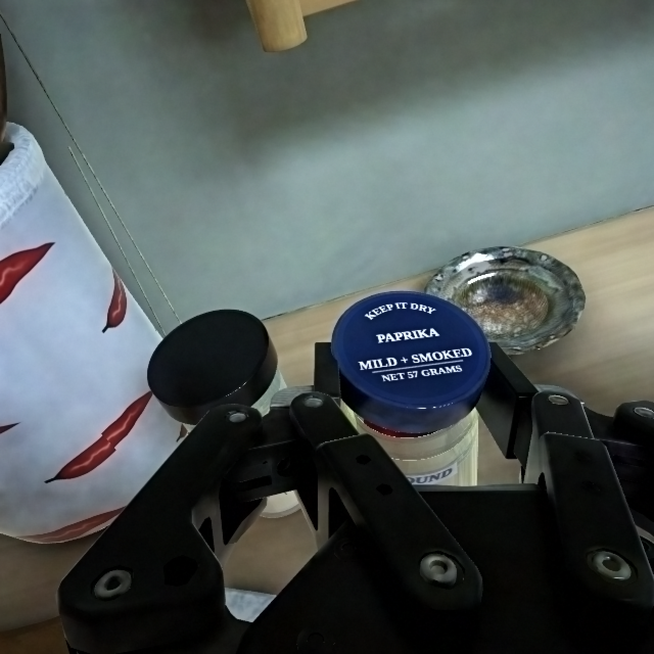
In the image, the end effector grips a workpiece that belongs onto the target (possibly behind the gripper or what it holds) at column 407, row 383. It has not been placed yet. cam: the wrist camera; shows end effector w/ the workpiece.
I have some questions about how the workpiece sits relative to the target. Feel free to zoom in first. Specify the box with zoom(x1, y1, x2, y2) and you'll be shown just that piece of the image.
zoom(300, 290, 520, 510)
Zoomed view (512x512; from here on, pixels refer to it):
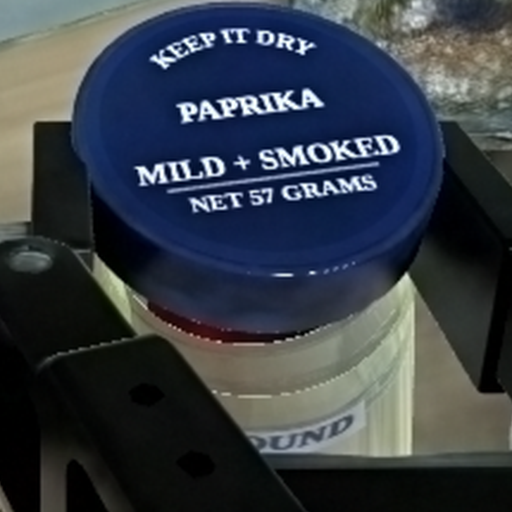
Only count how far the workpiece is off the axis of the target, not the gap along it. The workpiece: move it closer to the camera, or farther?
Closer
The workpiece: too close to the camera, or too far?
Too far
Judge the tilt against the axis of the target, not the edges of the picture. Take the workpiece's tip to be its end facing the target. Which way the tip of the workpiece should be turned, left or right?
It should be turned to the right.
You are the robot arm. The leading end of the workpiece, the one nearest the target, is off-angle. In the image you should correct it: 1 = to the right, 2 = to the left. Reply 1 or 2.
1
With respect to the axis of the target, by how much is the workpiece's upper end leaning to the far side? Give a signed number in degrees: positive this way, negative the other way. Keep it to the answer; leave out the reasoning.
0
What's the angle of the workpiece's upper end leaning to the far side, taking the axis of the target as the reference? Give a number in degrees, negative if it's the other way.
0
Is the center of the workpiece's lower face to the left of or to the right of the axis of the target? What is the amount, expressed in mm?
0.2 mm right
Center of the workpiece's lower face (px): (245, 180)
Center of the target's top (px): (249, 218)
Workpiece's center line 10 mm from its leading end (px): (254, 134)
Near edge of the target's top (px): (270, 355)
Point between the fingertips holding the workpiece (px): (237, 173)
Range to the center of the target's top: 17.3 cm
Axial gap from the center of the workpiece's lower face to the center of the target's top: 7.7 mm
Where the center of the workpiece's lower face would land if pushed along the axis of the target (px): (249, 213)
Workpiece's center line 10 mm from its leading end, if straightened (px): (238, 135)
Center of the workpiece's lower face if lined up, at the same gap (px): (244, 186)
